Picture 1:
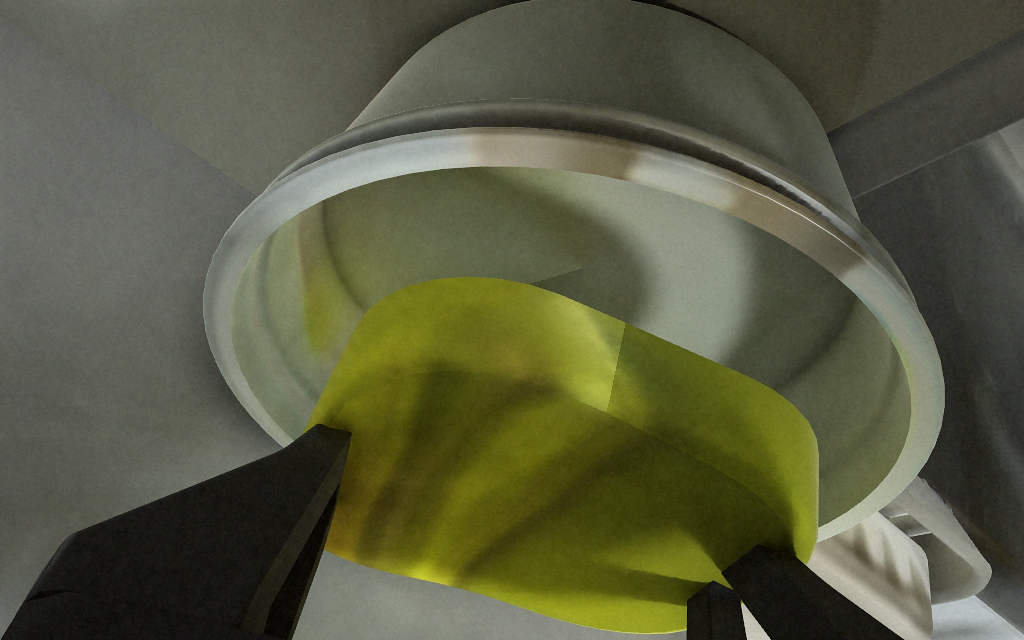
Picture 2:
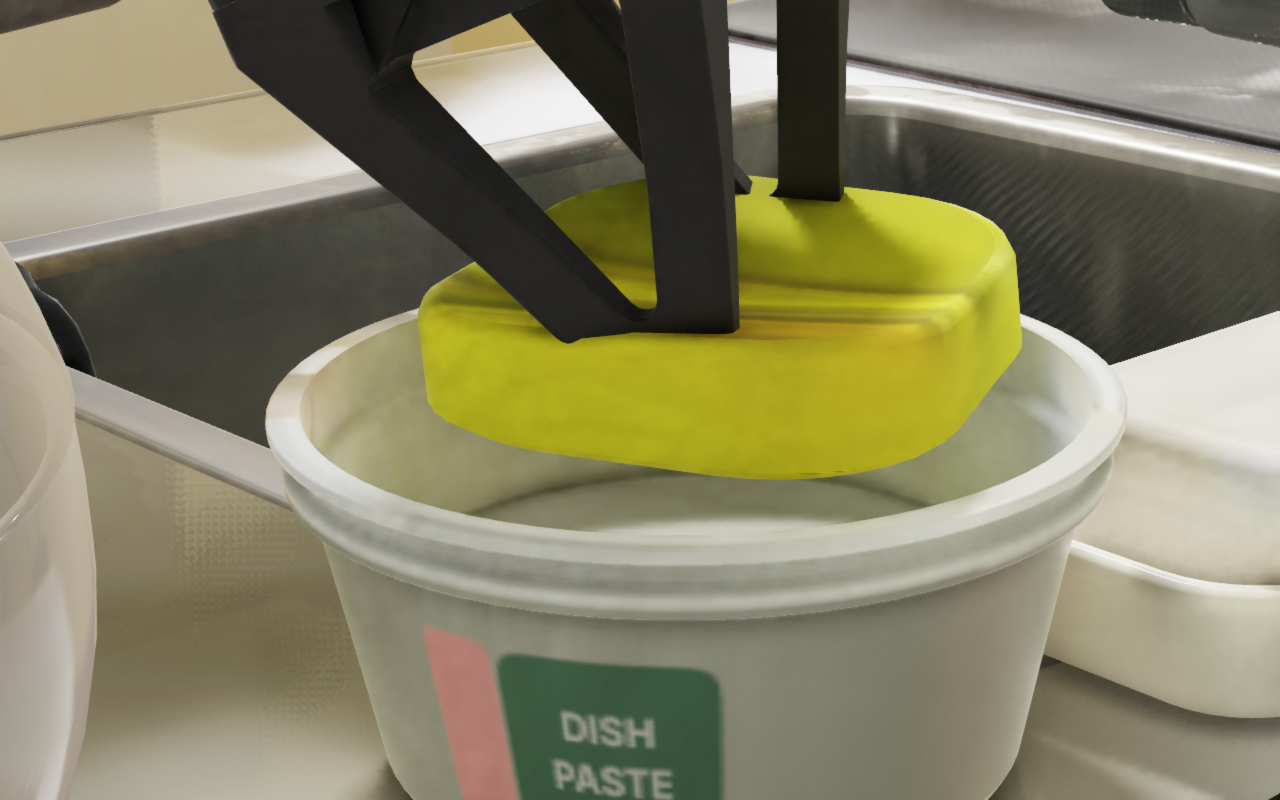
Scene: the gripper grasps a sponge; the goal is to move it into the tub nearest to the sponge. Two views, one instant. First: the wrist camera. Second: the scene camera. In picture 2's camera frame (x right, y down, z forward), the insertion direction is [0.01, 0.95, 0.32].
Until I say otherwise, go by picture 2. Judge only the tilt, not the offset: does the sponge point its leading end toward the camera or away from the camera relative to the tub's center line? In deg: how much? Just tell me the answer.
1° away
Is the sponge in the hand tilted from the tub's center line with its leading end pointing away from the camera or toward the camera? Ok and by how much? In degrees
1° away
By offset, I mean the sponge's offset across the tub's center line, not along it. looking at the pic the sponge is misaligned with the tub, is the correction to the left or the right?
to the left
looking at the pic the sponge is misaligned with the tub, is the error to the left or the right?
to the right
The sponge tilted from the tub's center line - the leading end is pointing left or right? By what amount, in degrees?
1° right
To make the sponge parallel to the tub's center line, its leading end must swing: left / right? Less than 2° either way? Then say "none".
none
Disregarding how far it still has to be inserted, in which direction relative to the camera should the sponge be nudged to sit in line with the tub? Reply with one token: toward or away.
away
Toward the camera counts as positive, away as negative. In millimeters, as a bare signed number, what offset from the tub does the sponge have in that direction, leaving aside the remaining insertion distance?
1.1
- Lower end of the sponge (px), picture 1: [548, 439]
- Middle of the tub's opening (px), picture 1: [556, 412]
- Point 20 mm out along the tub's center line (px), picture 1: [541, 512]
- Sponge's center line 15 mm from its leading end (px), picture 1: [536, 512]
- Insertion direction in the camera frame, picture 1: [0.16, -0.78, 0.61]
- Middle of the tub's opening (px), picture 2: [696, 392]
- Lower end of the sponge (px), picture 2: [736, 379]
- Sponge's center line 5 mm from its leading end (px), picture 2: [736, 347]
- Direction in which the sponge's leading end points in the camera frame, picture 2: [0.03, 0.94, 0.33]
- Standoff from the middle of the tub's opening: 2.4 mm
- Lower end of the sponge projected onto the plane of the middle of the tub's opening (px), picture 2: [736, 394]
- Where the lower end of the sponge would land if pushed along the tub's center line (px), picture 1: [549, 428]
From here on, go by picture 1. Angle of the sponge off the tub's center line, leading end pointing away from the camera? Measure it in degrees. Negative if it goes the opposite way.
1
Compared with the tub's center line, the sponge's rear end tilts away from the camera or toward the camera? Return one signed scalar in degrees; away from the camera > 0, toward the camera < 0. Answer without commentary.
-1
